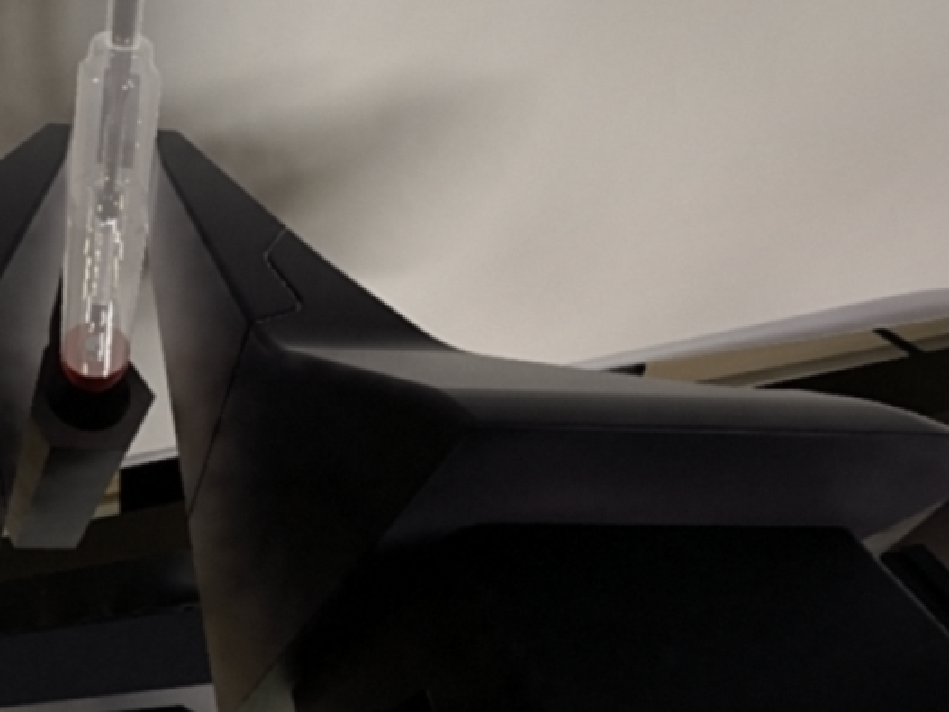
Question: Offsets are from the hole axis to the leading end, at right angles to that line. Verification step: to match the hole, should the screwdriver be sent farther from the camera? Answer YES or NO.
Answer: NO

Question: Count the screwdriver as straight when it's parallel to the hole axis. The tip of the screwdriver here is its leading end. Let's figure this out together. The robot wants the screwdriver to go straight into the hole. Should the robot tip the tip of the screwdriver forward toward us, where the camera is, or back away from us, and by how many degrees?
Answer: Forward toward us, 3 degrees.

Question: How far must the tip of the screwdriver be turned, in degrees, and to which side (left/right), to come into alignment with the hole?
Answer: 10 degrees, left
